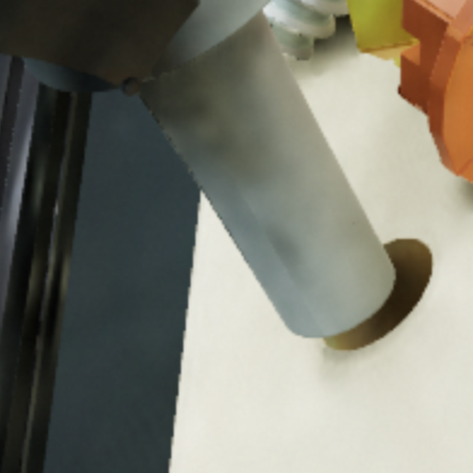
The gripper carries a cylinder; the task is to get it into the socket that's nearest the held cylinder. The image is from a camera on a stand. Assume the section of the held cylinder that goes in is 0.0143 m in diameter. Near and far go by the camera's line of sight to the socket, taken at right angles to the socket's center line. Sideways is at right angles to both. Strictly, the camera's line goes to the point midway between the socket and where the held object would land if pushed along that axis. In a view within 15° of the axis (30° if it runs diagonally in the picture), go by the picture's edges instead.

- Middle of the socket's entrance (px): (375, 293)
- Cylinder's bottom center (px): (339, 296)
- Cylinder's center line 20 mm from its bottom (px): (265, 167)
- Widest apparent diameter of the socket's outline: 139 px
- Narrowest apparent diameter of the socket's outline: 74 px
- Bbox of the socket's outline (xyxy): [319, 238, 432, 350]
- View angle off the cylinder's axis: 54.7 degrees
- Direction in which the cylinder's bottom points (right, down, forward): [0.45, 0.70, 0.56]
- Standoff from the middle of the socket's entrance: 4 mm
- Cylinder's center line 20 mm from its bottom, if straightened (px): (230, 187)
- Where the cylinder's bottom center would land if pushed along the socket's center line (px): (363, 319)
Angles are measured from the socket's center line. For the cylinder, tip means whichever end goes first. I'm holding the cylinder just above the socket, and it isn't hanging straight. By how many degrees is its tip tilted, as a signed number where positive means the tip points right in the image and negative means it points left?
-12.4°
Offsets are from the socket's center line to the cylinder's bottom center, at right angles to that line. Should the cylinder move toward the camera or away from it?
away
